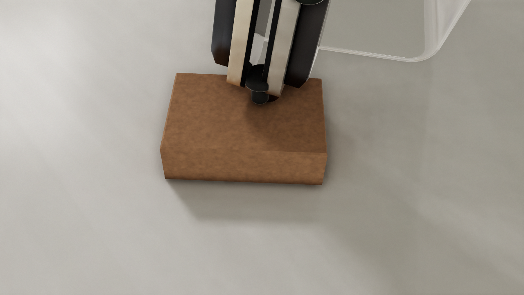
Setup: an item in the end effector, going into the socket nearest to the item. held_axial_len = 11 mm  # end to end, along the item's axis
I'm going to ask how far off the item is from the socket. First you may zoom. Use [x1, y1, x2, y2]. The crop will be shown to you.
[200, 50, 300, 150]
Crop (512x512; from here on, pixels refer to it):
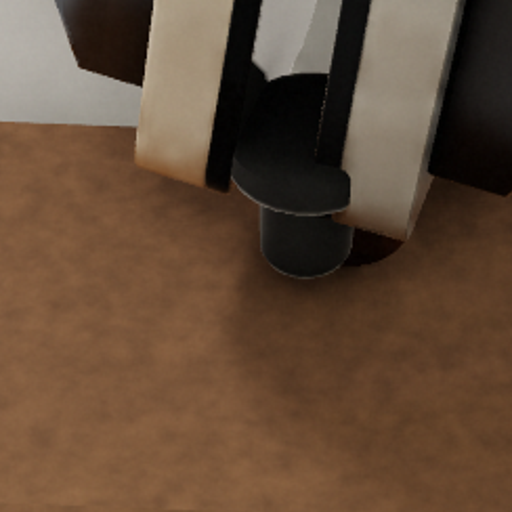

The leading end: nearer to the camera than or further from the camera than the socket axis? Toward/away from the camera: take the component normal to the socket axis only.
Nearer

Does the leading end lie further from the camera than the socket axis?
No

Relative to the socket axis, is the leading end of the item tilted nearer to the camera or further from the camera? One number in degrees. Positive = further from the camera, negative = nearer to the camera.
1

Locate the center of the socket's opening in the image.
[345, 219]

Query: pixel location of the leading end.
[305, 251]

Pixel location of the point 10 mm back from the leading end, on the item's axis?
[309, 134]

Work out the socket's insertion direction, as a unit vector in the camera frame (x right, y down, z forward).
[-0.03, 0.67, 0.75]

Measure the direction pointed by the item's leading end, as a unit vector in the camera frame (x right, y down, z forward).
[-0.02, 0.65, 0.76]

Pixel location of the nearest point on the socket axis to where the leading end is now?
[345, 213]

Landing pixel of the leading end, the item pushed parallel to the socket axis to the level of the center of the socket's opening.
[305, 258]
